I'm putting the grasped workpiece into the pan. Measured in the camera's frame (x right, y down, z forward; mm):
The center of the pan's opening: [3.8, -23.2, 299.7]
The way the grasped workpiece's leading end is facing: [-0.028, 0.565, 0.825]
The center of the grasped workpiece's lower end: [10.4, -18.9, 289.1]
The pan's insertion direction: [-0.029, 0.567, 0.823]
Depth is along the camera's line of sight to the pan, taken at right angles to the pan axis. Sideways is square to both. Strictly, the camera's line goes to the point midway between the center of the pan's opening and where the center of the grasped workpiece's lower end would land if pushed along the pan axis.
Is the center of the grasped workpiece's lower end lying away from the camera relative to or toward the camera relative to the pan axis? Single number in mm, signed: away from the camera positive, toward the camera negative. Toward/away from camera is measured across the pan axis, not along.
-9.1
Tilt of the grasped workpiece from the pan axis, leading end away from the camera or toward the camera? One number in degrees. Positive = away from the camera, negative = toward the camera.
0
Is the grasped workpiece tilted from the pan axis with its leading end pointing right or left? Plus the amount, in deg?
0°
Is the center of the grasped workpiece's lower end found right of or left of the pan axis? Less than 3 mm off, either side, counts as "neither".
Right
